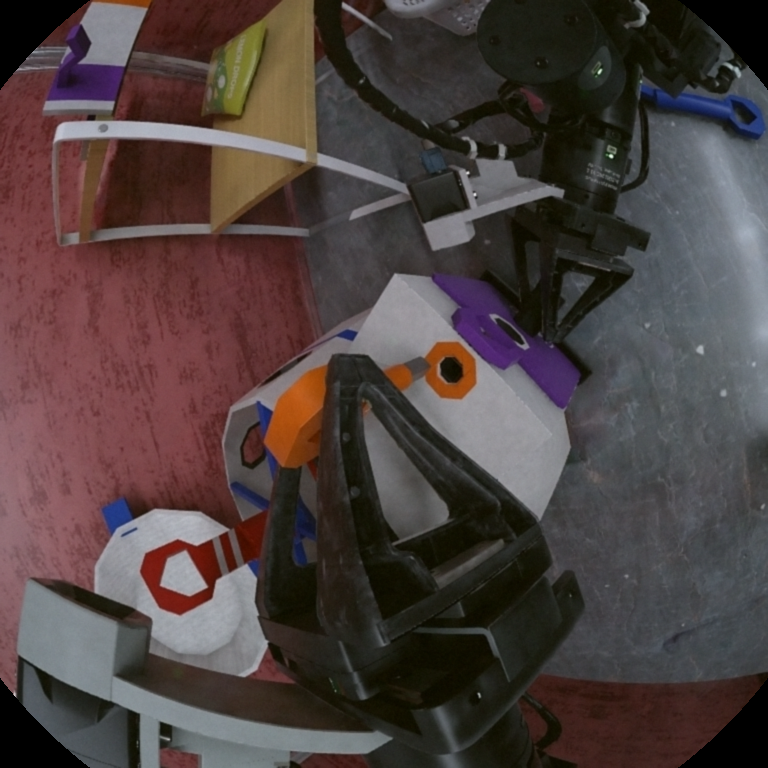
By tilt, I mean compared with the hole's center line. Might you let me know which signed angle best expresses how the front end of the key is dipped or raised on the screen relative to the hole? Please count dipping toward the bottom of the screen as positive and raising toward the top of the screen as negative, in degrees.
-5°
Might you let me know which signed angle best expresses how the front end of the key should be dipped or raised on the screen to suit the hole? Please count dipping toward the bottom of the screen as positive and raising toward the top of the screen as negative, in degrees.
+5°
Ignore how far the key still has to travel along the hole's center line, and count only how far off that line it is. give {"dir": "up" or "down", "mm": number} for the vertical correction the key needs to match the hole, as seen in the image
{"dir": "down", "mm": 7}
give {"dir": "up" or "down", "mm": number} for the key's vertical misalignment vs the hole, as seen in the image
{"dir": "up", "mm": 7}
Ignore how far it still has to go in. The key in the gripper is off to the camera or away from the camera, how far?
Away from the camera, 4 mm.
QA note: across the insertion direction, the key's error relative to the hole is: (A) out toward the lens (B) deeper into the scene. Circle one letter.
B
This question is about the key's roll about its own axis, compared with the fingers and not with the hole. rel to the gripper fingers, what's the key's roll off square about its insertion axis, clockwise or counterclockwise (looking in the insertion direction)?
counterclockwise
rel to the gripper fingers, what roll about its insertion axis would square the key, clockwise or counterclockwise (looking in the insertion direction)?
clockwise
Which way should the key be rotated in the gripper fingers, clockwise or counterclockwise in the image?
Clockwise
